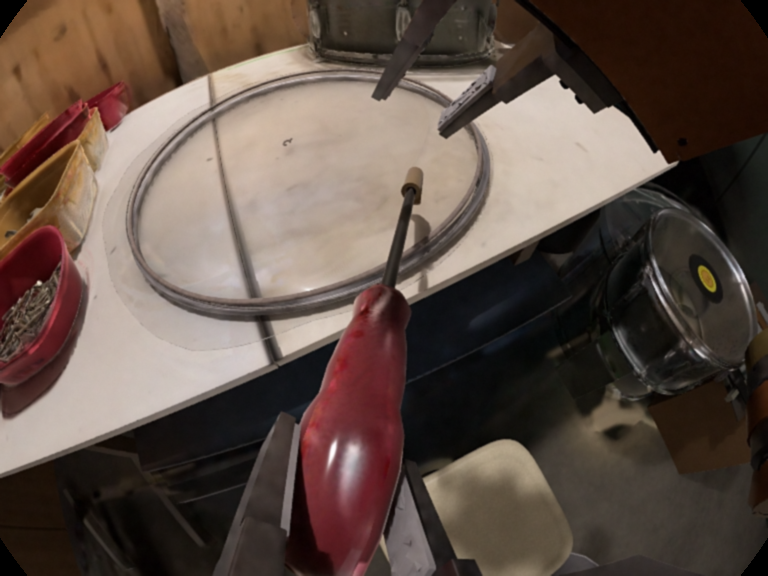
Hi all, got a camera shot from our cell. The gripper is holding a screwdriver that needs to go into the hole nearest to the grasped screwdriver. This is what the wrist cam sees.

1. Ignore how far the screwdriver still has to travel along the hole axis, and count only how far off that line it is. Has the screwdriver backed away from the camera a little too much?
No
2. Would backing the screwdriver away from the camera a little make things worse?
No
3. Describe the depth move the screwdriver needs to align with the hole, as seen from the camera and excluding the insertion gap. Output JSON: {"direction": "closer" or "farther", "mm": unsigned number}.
{"direction": "farther", "mm": 2.0}
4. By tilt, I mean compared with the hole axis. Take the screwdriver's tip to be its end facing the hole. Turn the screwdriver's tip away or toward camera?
away
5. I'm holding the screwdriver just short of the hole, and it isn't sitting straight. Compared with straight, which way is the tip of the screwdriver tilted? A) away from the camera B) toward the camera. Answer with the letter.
B
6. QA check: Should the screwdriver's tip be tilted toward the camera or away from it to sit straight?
The tip should be tilted 8° away from the camera.
